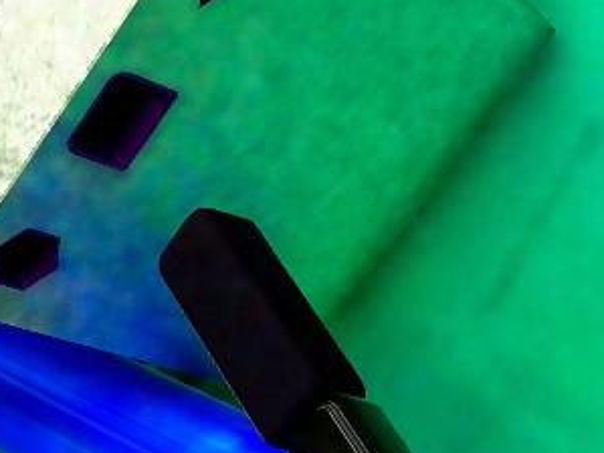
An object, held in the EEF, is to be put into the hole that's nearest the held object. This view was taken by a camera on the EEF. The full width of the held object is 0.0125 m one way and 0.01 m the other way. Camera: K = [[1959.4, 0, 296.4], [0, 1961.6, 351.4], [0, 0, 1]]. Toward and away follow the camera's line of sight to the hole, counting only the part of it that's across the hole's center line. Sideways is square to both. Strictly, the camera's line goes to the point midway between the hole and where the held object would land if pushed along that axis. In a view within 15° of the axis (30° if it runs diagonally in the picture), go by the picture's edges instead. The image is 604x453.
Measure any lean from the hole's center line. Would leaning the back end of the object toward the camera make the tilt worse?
No
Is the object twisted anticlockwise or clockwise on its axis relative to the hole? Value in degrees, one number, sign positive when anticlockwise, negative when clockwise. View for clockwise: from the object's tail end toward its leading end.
2
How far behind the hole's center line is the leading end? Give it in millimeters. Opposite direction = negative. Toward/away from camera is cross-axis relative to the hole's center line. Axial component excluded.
-2
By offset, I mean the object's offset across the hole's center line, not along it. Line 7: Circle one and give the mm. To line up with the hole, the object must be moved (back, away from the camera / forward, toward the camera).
Back, away from the camera, 2 mm
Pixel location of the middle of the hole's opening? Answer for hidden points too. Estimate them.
(121, 121)
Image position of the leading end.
(197, 236)
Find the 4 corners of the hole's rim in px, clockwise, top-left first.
(117, 72), (174, 95), (124, 167), (67, 146)
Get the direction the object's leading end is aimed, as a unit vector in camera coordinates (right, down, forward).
[-0.44, -0.67, 0.59]
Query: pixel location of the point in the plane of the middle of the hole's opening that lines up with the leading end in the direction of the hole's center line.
(112, 113)
